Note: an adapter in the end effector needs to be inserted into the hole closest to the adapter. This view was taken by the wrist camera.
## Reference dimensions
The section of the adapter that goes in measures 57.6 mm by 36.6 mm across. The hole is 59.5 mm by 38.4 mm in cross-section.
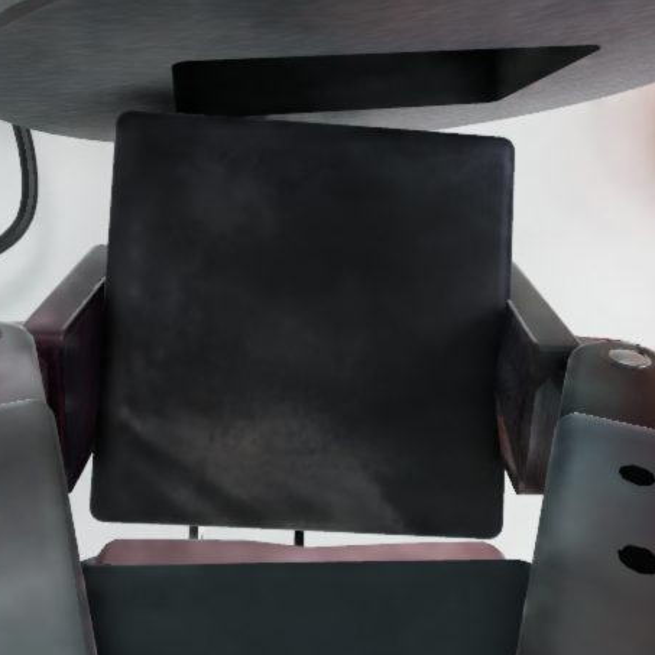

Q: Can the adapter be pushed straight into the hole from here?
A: Not yet. Tilt the adapter's back end 9° right, pivoting on its leading end. Roll it 8° clockwise, as seen from its back end. Shift the adapter 9 mm right and 7 mm to the near side. Then slide it straight in.
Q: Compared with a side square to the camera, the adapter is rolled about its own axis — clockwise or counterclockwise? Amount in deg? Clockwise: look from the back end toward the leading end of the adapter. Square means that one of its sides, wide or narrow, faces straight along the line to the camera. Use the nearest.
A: 1° clockwise
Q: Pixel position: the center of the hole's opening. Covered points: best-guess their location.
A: (368, 86)
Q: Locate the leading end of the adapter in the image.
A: (316, 139)
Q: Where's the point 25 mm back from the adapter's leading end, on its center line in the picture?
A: (305, 292)
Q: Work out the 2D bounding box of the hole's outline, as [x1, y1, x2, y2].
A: [171, 43, 611, 120]
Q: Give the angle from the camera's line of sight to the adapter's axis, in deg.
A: 81
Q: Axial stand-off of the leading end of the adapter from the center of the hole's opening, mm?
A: 7 mm
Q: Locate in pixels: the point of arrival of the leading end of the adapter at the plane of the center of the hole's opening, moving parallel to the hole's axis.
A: (312, 100)
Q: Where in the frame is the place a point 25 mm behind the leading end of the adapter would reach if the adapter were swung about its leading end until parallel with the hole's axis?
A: (330, 292)
